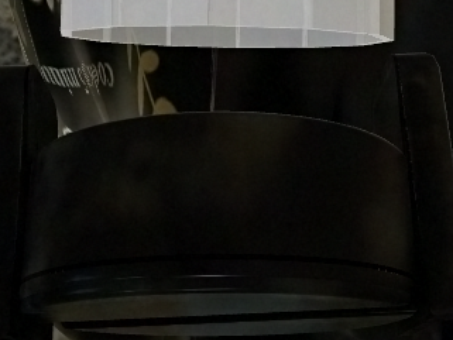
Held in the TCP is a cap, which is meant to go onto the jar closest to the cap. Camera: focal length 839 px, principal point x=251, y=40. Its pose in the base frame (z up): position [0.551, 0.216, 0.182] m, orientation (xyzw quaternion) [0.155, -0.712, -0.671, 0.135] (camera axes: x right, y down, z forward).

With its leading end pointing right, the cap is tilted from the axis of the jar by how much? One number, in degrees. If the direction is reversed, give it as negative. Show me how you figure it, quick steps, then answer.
Leading end at x=221, y=170
20 mm back along its center line: x=220, y=315
If it were straight, that would be at x=218, y=311
The difference has a component of 2.2 px right
At about 7.23 px/mm, that's 2.2 / 7.23 = 0.3 mm
Its rear end leans asin(0.3 / 20) = 1° that way, so its leading end points left
=> -1

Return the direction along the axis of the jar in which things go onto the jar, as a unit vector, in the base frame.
[0.00, 0.00, -1.00]

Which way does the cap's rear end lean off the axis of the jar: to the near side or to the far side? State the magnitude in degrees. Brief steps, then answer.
If it were straight, the cap would be seen about 95° from end-on
It's seen about 75° from end-on
Its rear end leans 95 - 75 = 20° to the near side, so its leading end points to the far side
=> 20 degrees to the near side

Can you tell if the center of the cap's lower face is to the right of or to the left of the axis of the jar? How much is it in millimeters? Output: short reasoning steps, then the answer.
Leading end at x=221, y=170, jar at x=226, y=38
Gap along the axis ≈ 18.9 mm
Pushed straight on, it lands at x=223, y=39
Its miss has a component of 2.9 px left
Scale that way ≈ 6.96 px/mm
Offset = 2.9 / 6.96 = 0.4 mm
=> 0.4 mm left

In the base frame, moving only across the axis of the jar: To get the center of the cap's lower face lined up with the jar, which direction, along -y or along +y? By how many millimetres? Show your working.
Move right ≈ 0.4 mm, along [-0.93, -0.37, 0.00]
Move to the far side ≈ -3.1 mm, along [-0.37, 0.93, 0.00]
y: 0.4 × -0.37 + -3.1 × 0.93 = -3.0 mm
=> 3.0 mm -y

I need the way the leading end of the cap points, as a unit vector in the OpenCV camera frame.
[-0.01, -0.91, 0.41]

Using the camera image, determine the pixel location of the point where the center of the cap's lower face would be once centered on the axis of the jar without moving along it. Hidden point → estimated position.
x=224, y=172

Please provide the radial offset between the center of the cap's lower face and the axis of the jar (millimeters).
3.2
